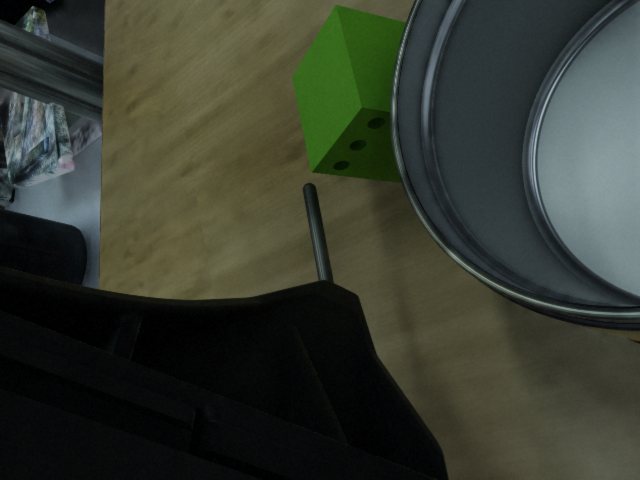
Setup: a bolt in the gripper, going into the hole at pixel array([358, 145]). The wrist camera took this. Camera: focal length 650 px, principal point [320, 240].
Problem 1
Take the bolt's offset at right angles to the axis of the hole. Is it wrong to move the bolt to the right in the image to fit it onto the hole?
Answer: No

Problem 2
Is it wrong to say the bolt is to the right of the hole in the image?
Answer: Yes

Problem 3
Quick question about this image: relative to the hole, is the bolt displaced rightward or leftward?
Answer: It's displaced leftward.
